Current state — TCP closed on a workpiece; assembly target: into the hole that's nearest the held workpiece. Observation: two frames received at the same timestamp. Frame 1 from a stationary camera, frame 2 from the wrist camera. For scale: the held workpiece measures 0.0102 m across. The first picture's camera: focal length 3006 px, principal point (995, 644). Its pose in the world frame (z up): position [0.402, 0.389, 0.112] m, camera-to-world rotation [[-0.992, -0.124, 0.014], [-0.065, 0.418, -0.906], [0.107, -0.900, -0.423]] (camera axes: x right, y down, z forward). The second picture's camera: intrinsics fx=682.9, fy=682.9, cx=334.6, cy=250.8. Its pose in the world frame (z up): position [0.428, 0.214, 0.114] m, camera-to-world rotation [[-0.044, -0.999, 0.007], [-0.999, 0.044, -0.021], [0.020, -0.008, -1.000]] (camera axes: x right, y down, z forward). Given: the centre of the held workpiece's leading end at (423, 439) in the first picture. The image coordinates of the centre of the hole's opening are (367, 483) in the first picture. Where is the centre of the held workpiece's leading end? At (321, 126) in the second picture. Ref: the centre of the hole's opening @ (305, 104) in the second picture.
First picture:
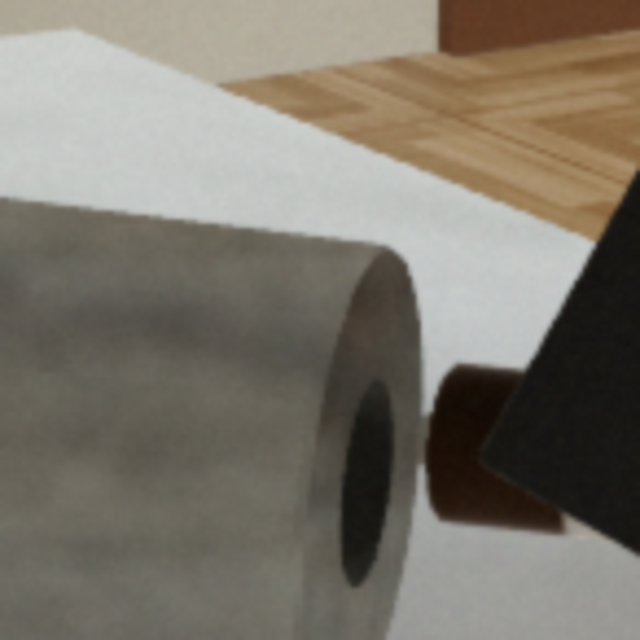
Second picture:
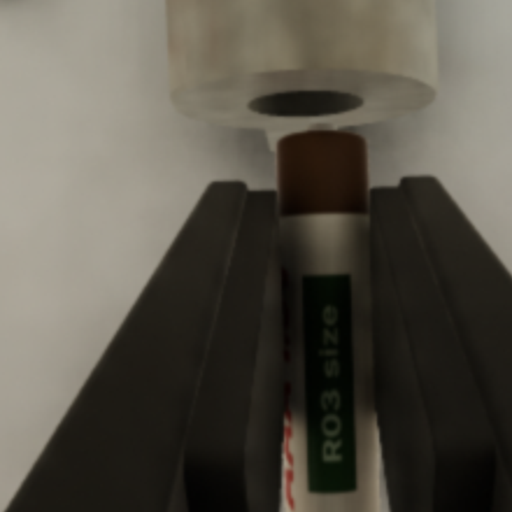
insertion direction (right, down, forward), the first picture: [-0.99, -0.12, 0.01]
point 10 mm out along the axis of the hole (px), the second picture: (309, 192)
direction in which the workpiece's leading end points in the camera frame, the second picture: [-0.03, -1.00, 0.03]
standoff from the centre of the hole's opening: 0.31 cm
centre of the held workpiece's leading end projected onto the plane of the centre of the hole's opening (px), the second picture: (320, 98)
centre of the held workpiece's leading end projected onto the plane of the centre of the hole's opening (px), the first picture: (375, 433)
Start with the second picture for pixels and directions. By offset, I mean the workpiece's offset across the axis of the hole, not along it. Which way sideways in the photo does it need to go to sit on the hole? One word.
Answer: left
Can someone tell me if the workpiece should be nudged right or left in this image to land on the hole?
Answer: It should be nudged left.
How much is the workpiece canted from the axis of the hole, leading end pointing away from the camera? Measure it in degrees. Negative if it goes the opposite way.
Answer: 1
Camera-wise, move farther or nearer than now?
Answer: Farther
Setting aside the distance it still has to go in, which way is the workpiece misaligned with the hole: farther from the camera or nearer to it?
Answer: Nearer
